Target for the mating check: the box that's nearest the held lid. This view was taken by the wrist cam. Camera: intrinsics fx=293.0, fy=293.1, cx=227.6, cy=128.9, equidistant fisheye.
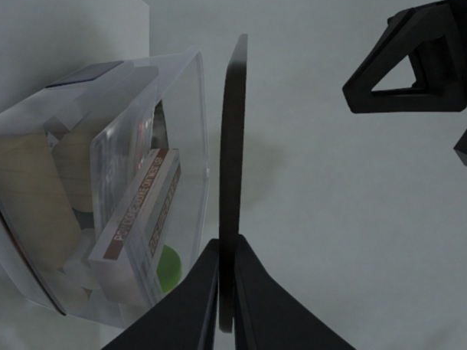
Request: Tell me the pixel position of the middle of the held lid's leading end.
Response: [232, 151]
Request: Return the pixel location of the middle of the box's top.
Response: [192, 169]
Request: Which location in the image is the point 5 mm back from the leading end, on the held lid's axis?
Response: [241, 151]
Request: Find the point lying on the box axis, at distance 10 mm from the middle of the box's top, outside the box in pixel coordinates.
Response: [209, 169]
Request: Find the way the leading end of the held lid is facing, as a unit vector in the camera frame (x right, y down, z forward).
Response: [-1.00, -0.05, 0.05]
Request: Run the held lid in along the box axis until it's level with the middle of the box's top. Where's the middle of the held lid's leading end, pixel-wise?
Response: [194, 151]
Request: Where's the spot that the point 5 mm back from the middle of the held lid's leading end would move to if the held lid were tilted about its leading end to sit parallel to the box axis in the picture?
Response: [241, 151]
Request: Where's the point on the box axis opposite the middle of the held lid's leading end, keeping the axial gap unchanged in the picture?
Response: [232, 169]
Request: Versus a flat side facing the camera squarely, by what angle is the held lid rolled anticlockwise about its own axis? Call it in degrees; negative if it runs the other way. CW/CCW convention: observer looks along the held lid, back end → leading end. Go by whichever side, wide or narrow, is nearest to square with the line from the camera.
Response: 26.9
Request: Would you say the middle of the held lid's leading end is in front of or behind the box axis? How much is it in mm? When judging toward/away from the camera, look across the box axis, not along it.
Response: Can't tell exactly from this view: probably between 5.0 mm in front and 11.0 mm behind. A closer look or another angle would help.
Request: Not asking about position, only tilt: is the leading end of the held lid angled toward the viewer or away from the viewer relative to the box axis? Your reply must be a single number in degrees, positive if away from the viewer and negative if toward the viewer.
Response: 0.9
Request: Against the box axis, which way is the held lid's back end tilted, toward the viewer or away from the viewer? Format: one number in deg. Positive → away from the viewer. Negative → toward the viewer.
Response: -0.9
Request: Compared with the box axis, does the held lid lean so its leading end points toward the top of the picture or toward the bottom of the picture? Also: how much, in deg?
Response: Up, 3.5°
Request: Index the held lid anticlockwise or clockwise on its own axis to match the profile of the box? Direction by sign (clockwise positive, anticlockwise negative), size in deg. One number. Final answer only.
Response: -1.3
